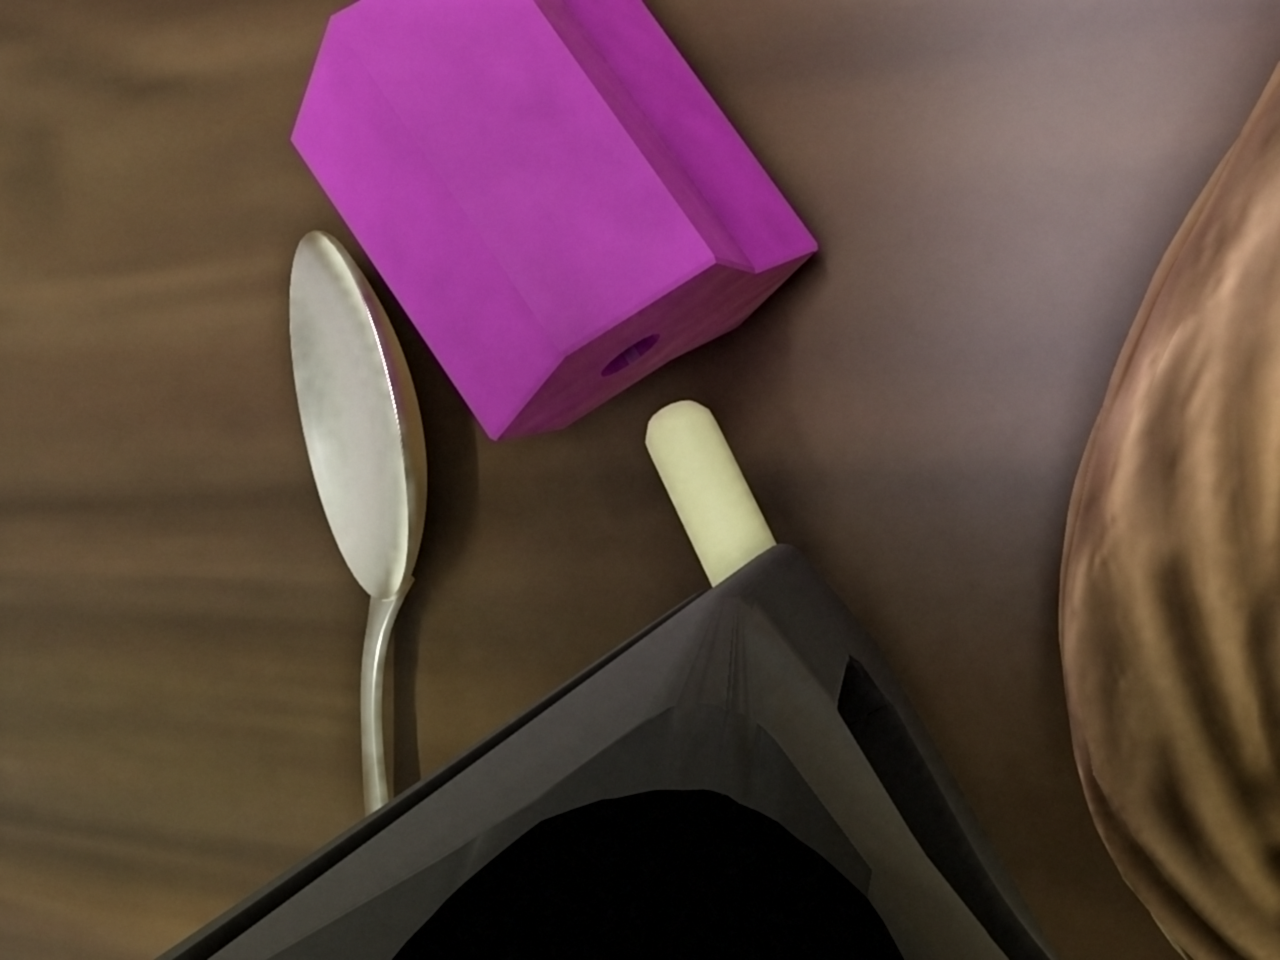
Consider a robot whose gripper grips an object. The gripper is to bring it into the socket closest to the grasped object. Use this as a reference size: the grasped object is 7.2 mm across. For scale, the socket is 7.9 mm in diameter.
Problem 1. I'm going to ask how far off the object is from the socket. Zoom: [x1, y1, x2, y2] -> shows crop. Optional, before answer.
[410, 170, 850, 610]
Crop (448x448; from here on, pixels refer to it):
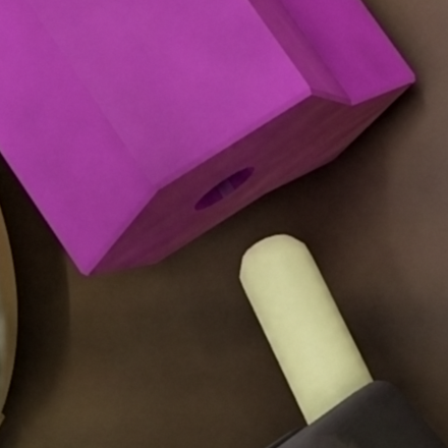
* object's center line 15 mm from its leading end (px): (328, 376)
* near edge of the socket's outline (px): (219, 182)
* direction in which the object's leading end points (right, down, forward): [-0.37, -0.83, 0.41]
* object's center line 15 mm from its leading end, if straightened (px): (352, 372)
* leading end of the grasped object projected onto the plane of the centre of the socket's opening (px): (214, 172)
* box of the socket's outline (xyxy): [193, 166, 254, 210]
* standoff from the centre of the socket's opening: 9 mm
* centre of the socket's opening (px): (224, 188)
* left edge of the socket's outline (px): (194, 210)

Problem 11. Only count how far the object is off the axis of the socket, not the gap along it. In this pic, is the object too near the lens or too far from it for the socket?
Too near

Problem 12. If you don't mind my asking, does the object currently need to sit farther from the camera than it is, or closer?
farther

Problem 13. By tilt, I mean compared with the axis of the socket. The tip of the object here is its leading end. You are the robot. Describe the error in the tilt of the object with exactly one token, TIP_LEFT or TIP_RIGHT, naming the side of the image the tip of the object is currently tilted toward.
TIP_RIGHT
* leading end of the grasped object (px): (266, 247)

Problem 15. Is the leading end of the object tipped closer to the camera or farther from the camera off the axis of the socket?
farther

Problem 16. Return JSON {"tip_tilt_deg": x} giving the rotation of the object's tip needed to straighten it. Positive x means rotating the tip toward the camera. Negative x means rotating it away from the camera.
{"tip_tilt_deg": 20}
